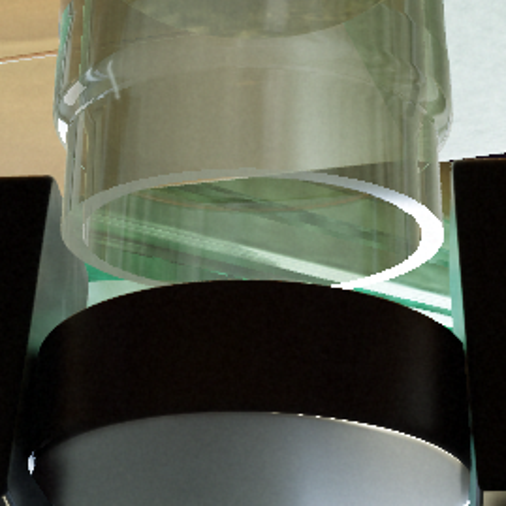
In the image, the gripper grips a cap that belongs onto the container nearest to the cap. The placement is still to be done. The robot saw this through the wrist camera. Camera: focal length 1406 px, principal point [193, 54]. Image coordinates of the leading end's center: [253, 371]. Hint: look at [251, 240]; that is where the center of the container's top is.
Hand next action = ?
Swing the cap's tail end 8 deg away from the camera, pivoting on its leading end. Shift the cap 7 mm toward the camera. Then slide it straight on.
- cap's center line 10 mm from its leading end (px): [252, 468]
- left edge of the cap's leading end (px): [39, 367]
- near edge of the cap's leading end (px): [254, 277]
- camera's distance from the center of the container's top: 14.4 cm
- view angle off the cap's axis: 68 deg
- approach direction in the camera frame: [0.02, -0.89, 0.45]
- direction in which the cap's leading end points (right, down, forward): [0.03, -0.82, 0.57]
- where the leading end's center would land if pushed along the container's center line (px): [254, 263]
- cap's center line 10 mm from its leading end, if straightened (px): [253, 472]
